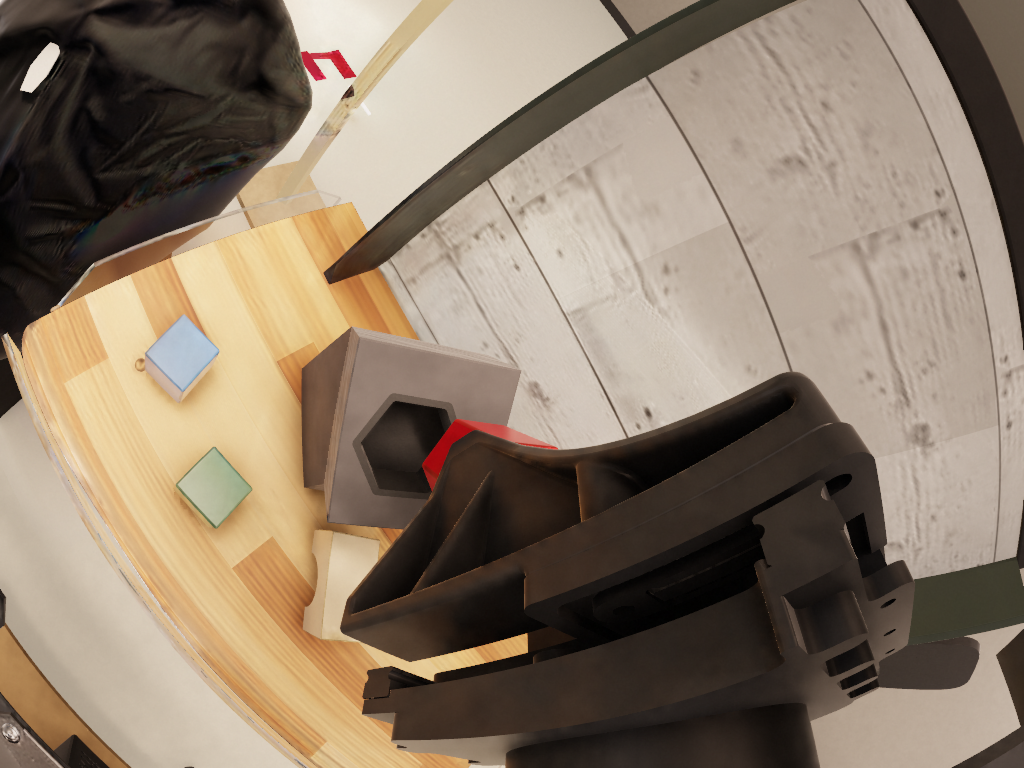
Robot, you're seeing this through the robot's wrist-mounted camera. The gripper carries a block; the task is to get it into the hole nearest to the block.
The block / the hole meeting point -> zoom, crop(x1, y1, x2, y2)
crop(280, 310, 590, 620)
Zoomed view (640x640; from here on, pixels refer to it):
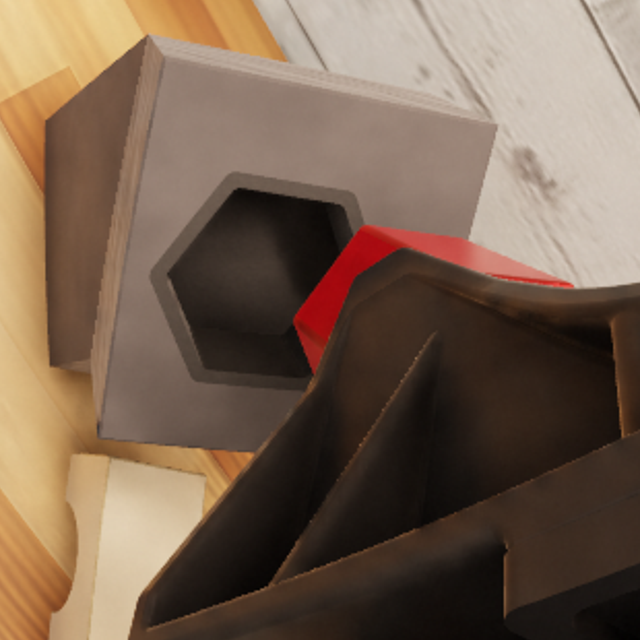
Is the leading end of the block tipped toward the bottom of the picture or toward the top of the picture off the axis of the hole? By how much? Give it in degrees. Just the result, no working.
down, 6 degrees
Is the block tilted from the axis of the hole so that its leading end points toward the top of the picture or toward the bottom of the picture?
down
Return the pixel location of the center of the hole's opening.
x=272, y=287
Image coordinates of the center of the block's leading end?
x=395, y=324
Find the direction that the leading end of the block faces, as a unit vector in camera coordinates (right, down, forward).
[-0.47, -0.11, 0.87]
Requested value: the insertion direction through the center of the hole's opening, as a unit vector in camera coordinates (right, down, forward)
[-0.40, -0.22, 0.89]
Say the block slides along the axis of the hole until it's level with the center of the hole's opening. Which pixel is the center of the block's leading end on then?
x=358, y=280
